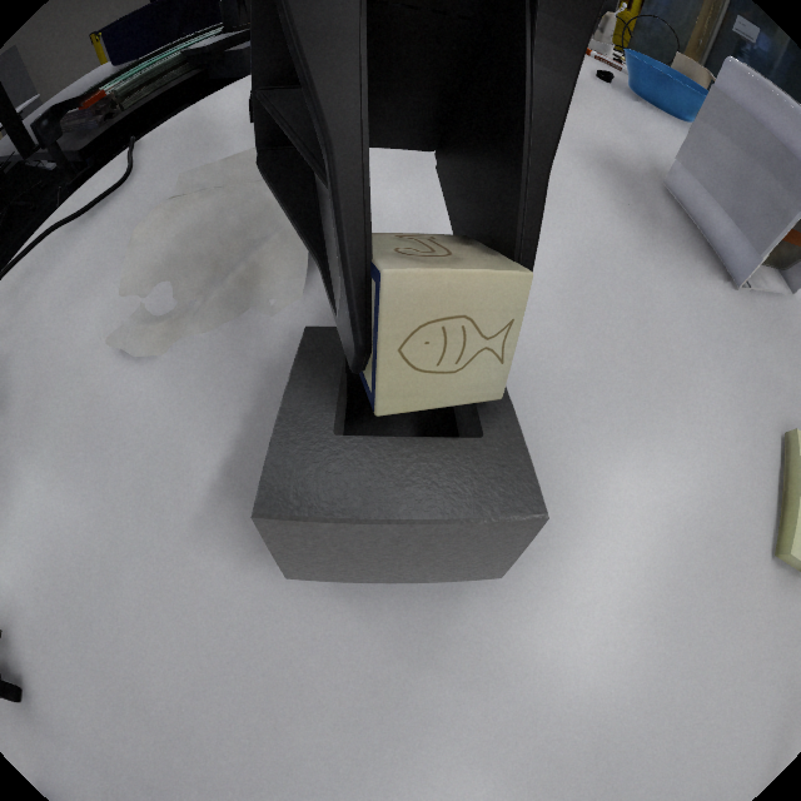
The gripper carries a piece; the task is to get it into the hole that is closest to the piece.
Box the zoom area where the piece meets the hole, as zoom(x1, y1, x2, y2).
zoom(270, 200, 580, 510)
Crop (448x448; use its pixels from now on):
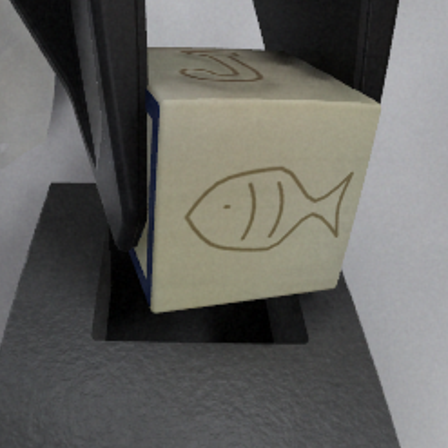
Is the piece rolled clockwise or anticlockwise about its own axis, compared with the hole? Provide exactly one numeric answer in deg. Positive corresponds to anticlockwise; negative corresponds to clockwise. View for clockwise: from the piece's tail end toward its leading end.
15
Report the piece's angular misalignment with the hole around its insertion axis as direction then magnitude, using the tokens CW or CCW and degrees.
CCW 15
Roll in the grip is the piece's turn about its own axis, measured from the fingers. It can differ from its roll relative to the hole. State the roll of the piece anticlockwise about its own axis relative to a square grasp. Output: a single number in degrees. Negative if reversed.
2
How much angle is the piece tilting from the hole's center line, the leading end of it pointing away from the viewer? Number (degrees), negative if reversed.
-5
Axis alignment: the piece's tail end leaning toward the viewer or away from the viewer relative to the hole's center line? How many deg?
5° away
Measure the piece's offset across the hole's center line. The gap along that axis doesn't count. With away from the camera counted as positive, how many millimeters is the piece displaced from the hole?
2.8 mm
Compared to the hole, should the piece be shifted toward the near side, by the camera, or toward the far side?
Toward the near side, 2.8 mm.
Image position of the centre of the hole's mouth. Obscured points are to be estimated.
(197, 270)
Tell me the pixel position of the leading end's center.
(217, 247)
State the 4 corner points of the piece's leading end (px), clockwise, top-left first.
(112, 211), (262, 199), (337, 289), (150, 315)
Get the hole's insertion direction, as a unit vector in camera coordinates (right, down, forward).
[-0.06, 0.73, 0.68]
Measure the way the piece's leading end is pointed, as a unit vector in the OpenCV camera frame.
[-0.07, 0.79, 0.60]
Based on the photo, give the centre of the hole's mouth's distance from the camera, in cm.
8.6 cm
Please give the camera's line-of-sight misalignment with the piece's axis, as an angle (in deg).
58
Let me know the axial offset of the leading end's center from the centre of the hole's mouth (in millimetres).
2.9
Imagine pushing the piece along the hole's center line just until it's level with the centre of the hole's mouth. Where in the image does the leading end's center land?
(215, 261)
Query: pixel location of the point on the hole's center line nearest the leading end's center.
(199, 256)
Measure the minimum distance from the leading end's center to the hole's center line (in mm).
3.9
